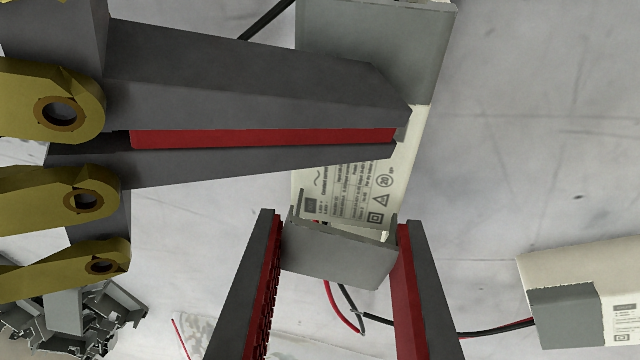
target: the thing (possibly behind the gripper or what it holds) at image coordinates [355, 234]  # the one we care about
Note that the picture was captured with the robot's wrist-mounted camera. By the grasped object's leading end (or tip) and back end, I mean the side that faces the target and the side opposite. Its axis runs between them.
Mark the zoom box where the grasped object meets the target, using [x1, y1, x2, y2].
[260, 140, 440, 320]
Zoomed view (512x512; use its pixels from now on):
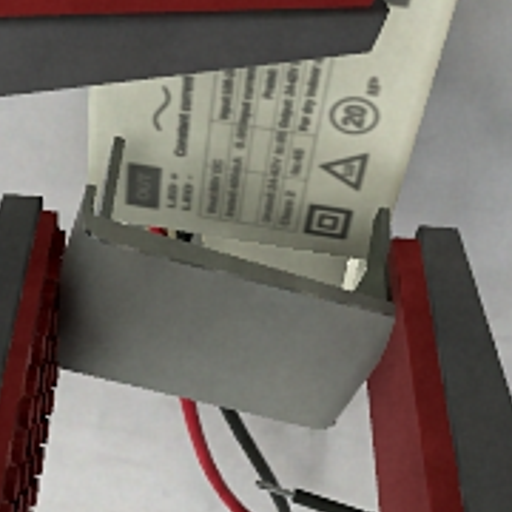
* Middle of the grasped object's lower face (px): (227, 230)
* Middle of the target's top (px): (272, 268)
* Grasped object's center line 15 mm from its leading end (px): (222, 322)
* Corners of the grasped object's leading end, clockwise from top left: (115, 135), (389, 209), (325, 312), (76, 249)
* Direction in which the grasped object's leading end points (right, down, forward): [0.08, -0.65, 0.76]
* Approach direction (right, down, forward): [0.15, -0.64, 0.75]
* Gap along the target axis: 3.6 mm
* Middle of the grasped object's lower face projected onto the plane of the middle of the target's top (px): (230, 210)

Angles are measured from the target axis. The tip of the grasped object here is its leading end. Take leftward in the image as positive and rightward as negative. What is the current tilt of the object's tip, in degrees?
4.1°

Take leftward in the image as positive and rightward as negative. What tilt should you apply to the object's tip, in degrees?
-4.1°

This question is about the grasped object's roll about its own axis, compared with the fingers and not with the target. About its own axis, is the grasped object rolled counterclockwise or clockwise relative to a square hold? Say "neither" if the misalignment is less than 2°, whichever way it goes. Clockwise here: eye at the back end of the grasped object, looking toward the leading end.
Clockwise

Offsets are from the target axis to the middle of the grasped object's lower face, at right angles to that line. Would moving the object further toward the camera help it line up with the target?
No

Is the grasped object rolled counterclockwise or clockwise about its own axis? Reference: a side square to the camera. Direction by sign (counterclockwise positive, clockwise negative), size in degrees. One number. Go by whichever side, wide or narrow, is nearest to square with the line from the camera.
-16.0

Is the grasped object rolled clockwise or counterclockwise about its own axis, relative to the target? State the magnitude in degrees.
Clockwise, 12.3°

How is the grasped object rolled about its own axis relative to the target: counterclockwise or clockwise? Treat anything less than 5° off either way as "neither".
Clockwise

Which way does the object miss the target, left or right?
left

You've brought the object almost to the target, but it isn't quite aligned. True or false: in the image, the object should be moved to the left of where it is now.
False
